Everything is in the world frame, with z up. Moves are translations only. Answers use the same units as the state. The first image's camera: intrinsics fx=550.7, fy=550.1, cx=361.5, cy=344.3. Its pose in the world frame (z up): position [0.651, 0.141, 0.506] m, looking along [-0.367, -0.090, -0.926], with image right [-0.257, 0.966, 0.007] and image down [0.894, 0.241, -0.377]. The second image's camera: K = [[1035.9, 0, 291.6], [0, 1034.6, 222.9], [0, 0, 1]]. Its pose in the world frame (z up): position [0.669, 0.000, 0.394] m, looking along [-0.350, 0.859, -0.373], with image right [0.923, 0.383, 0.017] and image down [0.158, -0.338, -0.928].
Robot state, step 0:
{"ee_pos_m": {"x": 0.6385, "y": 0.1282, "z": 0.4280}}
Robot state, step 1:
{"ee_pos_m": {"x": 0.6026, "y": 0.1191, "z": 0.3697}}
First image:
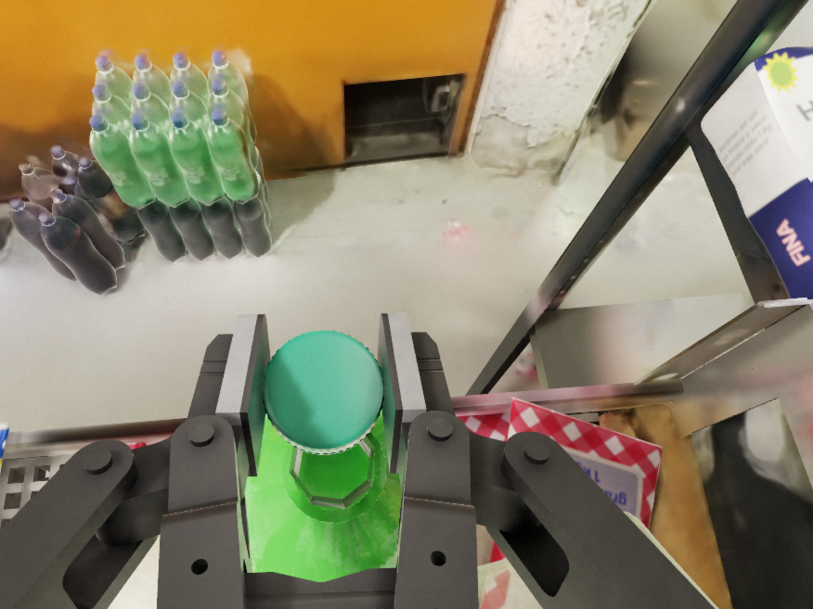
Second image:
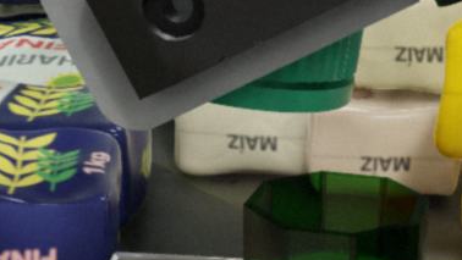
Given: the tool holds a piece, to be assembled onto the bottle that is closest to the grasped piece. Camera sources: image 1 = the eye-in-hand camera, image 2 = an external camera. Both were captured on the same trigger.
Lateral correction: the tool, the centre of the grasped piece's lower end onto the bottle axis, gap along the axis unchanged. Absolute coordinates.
{"x": 0.6158, "y": 0.1245, "z": 0.3697}
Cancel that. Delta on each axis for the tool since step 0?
{"x": -0.0359, "y": -0.0091, "z": -0.0583}
